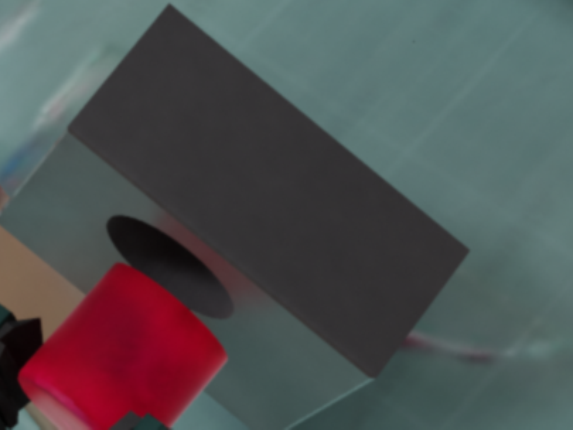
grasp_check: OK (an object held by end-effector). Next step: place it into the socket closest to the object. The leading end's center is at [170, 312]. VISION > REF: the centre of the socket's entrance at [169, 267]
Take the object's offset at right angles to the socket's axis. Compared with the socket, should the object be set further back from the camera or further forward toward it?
Further back

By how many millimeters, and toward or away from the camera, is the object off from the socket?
4 mm toward the camera.

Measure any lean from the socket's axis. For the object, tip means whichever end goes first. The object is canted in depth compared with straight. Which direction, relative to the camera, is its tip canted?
Toward the camera

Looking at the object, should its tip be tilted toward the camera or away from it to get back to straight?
away

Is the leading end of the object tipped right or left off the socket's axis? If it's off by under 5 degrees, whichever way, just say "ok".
ok

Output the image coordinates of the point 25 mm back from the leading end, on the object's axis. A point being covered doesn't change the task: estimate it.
[84, 410]

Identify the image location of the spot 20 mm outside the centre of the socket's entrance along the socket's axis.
[107, 346]

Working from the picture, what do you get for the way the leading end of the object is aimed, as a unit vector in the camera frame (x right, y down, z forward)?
[0.64, -0.72, 0.27]

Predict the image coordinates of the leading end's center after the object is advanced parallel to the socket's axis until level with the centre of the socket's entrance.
[195, 280]

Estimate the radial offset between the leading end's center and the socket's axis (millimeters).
7 mm
